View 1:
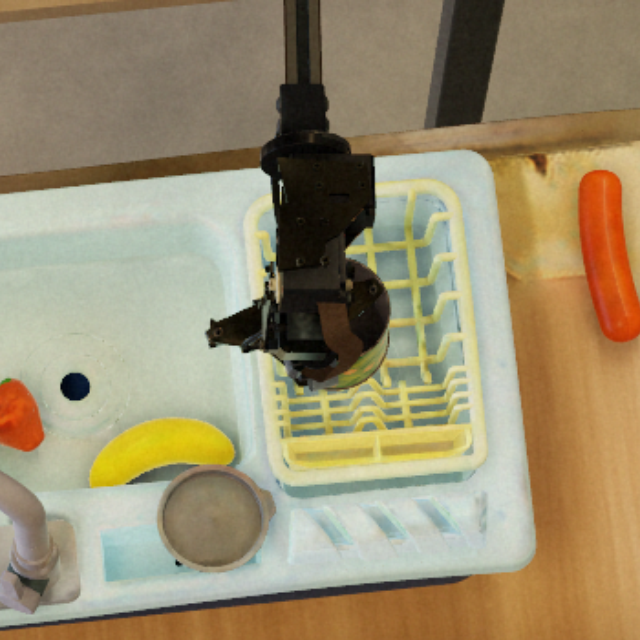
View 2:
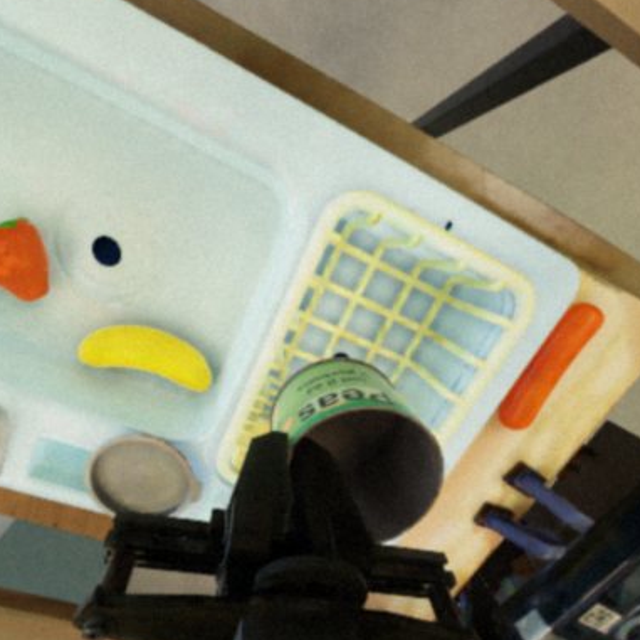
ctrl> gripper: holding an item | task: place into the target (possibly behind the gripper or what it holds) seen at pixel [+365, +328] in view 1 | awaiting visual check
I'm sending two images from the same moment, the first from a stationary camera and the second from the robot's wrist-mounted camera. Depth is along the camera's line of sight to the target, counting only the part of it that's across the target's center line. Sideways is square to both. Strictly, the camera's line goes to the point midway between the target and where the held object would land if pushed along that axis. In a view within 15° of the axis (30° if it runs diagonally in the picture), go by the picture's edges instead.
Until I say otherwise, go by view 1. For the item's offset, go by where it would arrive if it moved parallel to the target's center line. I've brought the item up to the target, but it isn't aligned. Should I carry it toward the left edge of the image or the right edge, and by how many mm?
The right edge, 18.3 mm
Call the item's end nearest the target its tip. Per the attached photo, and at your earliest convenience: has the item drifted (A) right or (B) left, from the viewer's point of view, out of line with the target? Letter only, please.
B
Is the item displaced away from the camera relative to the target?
No
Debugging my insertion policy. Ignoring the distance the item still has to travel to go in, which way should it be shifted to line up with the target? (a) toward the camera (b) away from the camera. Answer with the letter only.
b
